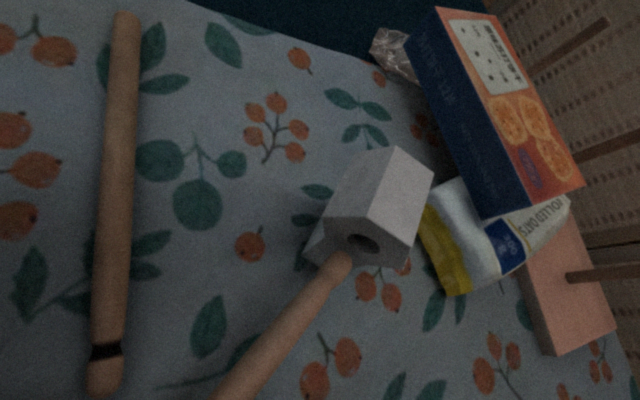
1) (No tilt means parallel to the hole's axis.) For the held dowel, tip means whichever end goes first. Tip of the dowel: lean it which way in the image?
Left

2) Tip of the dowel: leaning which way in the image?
Right

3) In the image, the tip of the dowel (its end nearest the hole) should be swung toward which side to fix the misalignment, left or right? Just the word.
left

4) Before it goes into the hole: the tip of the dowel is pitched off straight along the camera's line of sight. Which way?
Toward the lens

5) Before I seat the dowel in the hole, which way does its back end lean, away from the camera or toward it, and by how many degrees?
Away from the camera, by 2 degrees.

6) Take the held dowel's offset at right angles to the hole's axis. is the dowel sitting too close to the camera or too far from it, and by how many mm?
too far from the camera, 12.4 mm

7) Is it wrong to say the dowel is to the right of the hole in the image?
Yes
